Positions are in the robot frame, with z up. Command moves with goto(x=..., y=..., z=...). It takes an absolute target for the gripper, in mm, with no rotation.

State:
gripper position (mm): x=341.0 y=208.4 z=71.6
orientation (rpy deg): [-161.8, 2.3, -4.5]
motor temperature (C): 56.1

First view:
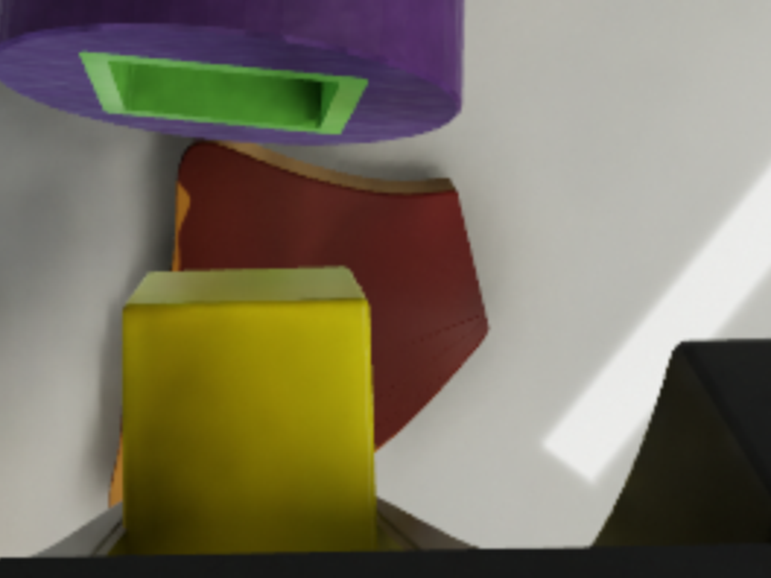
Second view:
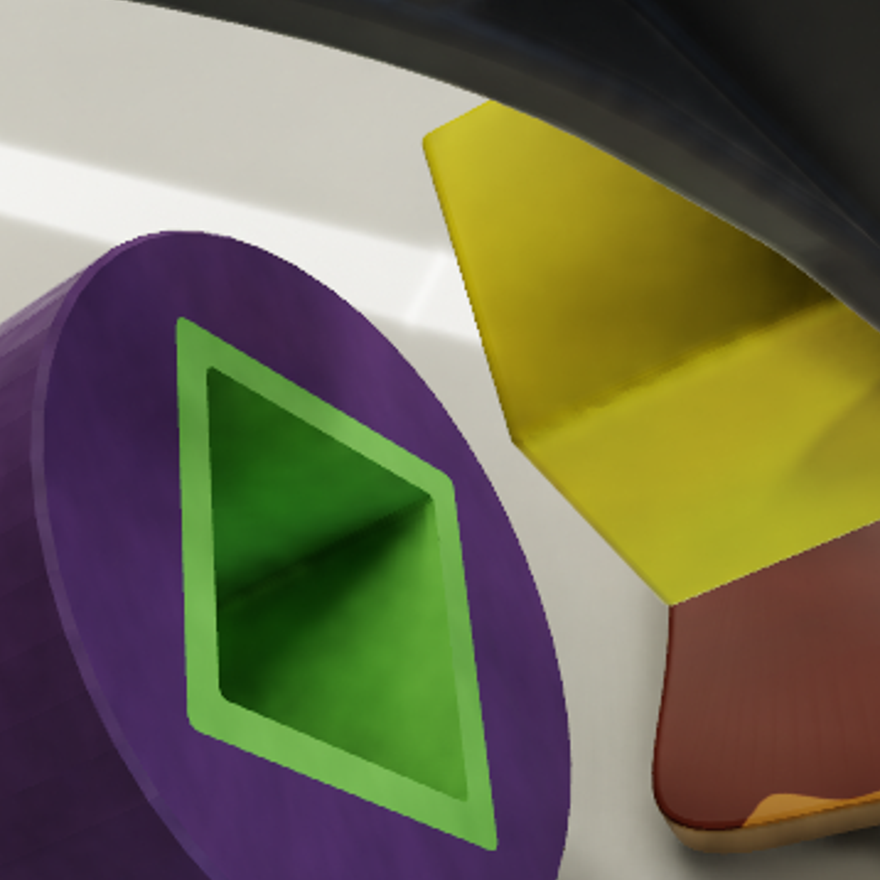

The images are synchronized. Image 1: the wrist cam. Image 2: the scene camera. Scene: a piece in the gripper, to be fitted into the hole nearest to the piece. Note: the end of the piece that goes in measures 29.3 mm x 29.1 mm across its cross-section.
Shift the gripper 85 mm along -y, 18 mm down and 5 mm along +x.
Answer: goto(x=346.0, y=123.4, z=53.6)
